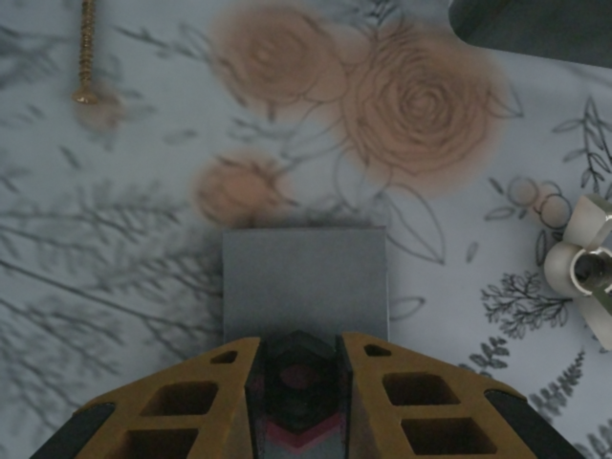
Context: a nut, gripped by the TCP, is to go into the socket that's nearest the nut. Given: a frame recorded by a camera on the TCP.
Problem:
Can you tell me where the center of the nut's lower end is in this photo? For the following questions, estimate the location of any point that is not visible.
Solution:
(299,367)
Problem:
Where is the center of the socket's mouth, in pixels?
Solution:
(296,399)
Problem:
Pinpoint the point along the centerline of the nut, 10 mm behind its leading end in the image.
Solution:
(299,387)
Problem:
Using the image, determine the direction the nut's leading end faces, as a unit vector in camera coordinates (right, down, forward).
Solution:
[-0.01, -0.11, 0.99]
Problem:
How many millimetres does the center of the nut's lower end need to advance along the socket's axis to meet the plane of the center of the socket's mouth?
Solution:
1.2 mm
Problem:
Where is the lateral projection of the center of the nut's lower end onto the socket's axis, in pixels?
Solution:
(296,401)
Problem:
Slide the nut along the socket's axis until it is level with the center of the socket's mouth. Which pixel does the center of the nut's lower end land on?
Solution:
(299,365)
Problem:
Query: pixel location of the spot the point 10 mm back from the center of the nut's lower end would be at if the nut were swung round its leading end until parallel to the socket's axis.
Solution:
(298,382)
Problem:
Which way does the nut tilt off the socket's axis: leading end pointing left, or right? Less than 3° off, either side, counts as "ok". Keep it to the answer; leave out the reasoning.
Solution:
ok
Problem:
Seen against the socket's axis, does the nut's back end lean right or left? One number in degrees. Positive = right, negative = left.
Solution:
1
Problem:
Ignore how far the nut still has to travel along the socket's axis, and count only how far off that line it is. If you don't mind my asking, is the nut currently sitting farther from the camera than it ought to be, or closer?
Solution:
closer
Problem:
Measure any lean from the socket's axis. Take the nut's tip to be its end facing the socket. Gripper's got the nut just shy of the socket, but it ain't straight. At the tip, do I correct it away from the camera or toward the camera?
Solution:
Away
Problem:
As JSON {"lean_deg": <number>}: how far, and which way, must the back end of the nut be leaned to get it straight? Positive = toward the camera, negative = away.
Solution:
{"lean_deg": 7}
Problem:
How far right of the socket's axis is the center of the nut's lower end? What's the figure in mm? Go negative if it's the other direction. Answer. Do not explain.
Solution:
0.4
